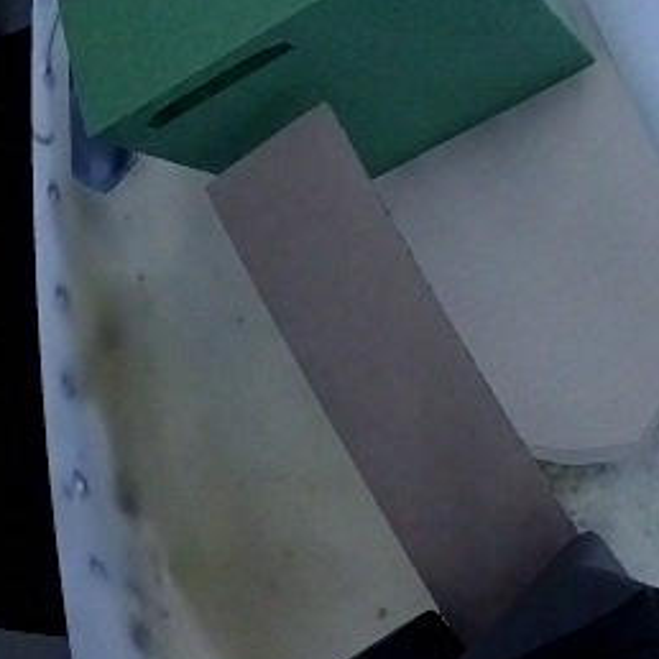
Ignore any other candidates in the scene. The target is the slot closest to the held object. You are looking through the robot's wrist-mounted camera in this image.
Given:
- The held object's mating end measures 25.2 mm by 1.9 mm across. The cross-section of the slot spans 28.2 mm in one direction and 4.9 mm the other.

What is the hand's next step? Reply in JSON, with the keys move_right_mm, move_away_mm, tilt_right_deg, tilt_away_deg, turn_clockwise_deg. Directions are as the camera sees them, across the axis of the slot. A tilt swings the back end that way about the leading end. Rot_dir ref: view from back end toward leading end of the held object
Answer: {"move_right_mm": -4.5, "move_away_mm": -5.5, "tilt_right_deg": -9, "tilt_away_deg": -2, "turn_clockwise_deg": -1}

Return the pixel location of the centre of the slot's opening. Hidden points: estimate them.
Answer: (215, 86)

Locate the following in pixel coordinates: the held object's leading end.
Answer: (263, 145)

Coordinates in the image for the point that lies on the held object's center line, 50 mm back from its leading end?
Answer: (419, 428)

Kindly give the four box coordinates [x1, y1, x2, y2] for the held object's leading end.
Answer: [204, 101, 328, 187]

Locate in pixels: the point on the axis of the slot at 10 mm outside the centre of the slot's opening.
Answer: (232, 142)

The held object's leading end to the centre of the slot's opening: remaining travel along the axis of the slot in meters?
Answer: 0.0098 m

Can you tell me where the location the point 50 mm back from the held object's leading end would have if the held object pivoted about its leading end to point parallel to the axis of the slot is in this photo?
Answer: (370, 449)

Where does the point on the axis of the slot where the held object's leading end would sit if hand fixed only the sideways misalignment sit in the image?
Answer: (232, 141)

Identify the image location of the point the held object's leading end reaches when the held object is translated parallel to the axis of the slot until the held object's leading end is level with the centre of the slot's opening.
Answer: (246, 92)
